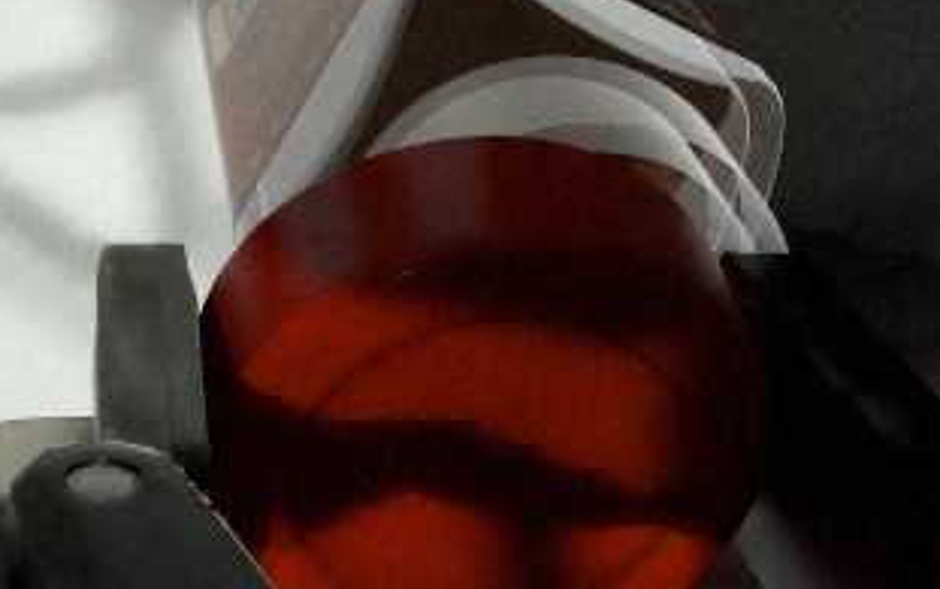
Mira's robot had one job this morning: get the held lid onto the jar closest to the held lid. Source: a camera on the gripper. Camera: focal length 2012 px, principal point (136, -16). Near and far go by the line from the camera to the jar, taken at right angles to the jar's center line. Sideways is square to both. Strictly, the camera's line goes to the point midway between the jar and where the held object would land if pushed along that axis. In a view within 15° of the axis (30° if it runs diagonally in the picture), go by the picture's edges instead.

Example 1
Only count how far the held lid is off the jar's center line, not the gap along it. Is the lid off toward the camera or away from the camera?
toward the camera
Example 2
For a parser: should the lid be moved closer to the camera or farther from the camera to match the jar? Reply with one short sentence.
It should be moved farther from the camera.
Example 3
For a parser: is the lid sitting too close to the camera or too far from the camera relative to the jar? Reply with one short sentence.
It is too close to the camera.
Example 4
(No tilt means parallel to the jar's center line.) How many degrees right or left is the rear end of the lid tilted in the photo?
4° left.
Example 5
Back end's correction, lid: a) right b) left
a
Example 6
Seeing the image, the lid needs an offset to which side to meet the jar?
The right
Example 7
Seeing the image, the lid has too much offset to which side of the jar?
The left
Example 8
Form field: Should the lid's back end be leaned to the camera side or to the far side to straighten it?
The back end should be leaned 9° to the camera side.
